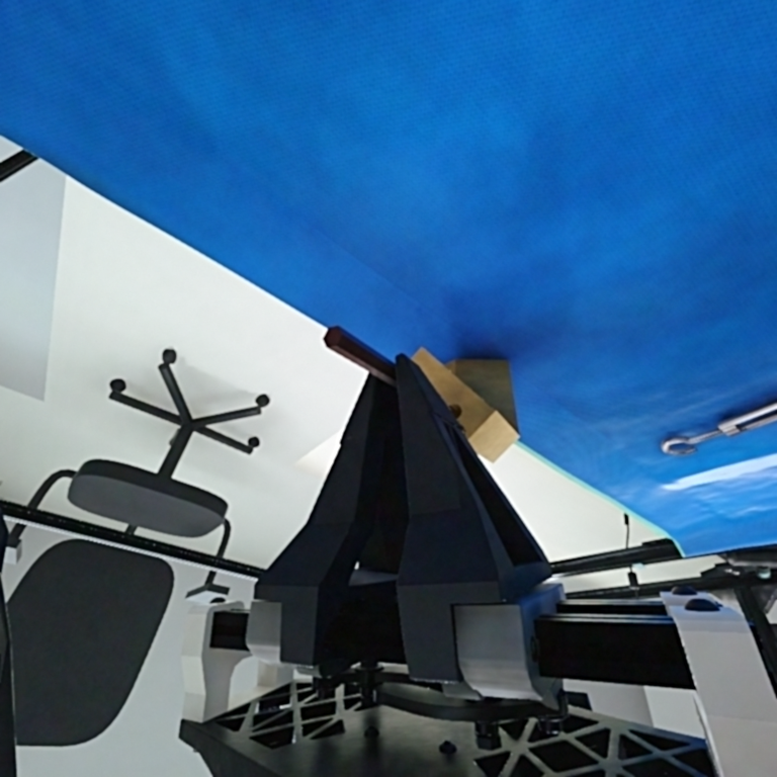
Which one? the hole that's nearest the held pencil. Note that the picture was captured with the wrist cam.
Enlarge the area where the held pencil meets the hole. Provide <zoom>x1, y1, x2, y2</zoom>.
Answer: <zoom>390, 370, 500, 480</zoom>
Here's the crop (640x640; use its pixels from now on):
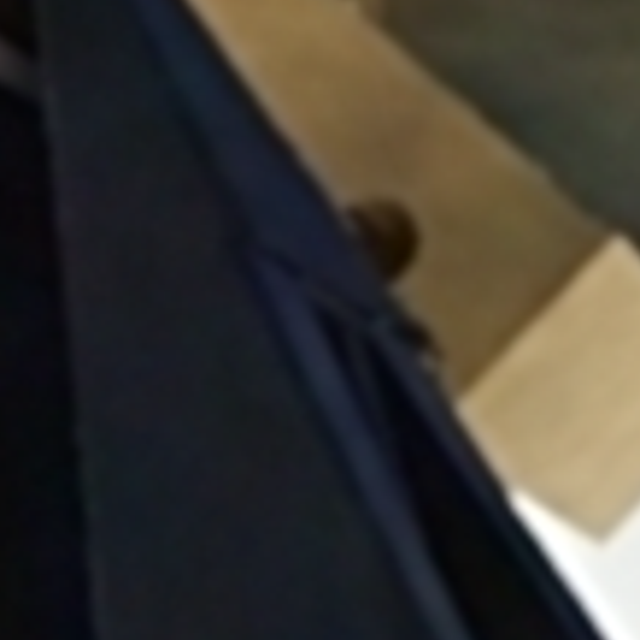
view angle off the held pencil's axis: 25 degrees
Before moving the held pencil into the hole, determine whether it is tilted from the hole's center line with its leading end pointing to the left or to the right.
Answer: right
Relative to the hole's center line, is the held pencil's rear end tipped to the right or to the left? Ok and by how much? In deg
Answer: 2 degrees left
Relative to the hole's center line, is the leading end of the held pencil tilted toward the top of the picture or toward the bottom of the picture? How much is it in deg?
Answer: 2 degrees up
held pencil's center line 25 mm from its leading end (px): (231, 155)
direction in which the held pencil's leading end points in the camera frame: [0.50, 0.27, 0.82]
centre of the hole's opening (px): (373, 243)
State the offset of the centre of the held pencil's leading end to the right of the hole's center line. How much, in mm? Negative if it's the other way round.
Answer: -0.4
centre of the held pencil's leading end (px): (357, 234)
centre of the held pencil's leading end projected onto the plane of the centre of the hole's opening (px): (369, 243)
